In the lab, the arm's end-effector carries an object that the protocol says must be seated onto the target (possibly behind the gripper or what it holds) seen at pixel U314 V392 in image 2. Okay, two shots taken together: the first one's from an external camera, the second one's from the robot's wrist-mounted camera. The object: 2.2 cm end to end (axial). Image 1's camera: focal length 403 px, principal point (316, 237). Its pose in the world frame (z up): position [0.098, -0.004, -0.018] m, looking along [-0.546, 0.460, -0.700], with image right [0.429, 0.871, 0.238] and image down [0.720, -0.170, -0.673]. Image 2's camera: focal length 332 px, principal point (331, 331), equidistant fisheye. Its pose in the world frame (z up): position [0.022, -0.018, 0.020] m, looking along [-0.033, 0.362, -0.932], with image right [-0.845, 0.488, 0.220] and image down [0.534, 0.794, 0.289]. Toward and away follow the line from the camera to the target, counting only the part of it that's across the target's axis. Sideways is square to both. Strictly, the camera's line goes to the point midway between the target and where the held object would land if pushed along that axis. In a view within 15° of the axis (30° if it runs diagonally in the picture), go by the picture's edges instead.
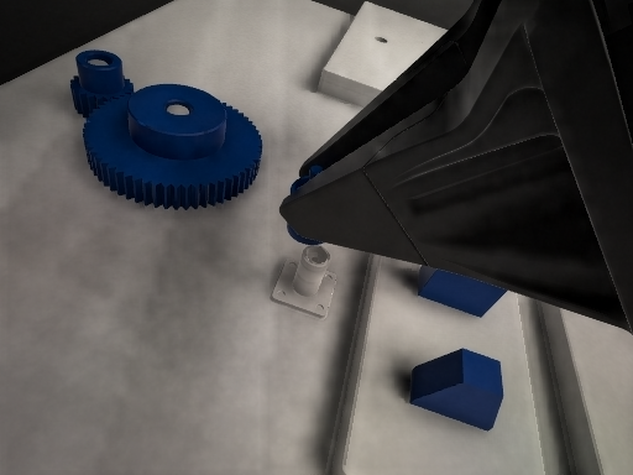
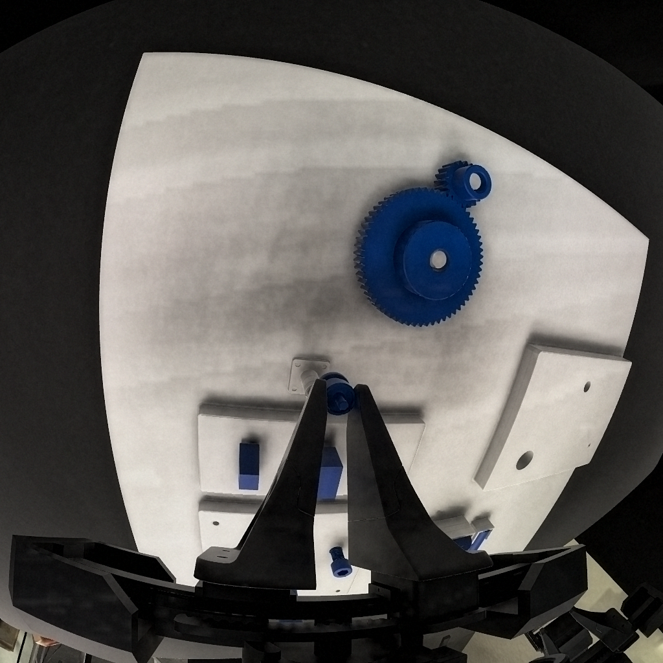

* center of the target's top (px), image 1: (316, 254)
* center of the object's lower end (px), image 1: (311, 228)
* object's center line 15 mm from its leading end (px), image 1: (314, 189)
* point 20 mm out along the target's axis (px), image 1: (335, 204)
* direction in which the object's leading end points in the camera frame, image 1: [-0.08, 0.68, 0.73]
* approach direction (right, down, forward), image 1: [-0.24, 0.67, 0.70]
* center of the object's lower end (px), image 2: (332, 388)
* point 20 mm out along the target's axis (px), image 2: (324, 416)
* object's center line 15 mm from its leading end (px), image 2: (339, 400)
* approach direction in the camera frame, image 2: [-0.22, -0.29, 0.93]
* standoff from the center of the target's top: 0.34 cm
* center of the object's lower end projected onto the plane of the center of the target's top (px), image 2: (330, 384)
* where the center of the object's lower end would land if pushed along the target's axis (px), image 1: (308, 235)
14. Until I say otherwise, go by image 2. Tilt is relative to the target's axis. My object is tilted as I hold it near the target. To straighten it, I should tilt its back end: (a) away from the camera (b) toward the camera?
a
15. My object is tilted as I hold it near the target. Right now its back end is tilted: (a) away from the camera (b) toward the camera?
b
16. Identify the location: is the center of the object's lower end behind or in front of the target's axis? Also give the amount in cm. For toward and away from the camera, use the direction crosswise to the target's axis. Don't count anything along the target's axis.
0.05 cm in front
